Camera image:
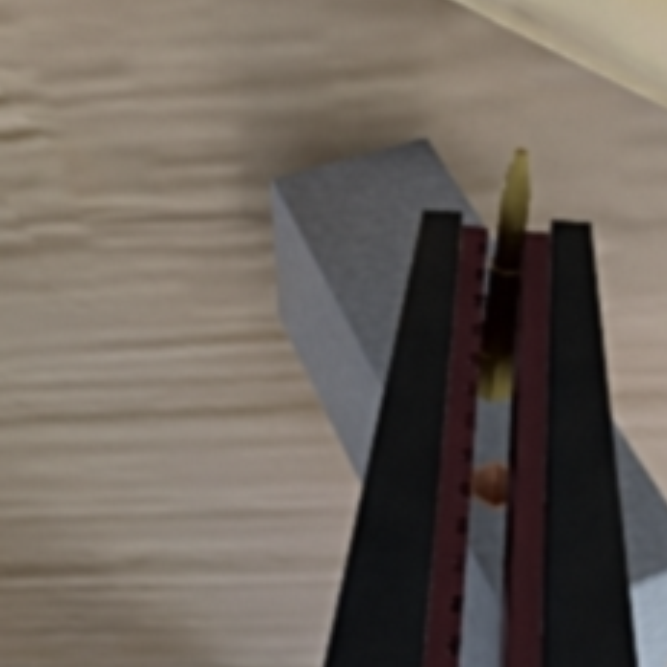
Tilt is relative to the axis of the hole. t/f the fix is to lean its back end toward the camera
true

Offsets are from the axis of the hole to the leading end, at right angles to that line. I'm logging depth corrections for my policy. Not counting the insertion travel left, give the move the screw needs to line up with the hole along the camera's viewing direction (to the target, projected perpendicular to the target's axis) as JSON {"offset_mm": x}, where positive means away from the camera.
{"offset_mm": 7.3}

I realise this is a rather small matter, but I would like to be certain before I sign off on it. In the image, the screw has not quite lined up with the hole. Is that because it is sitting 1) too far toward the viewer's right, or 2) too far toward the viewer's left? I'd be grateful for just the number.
2

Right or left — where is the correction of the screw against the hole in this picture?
Right

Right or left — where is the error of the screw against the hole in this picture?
Left
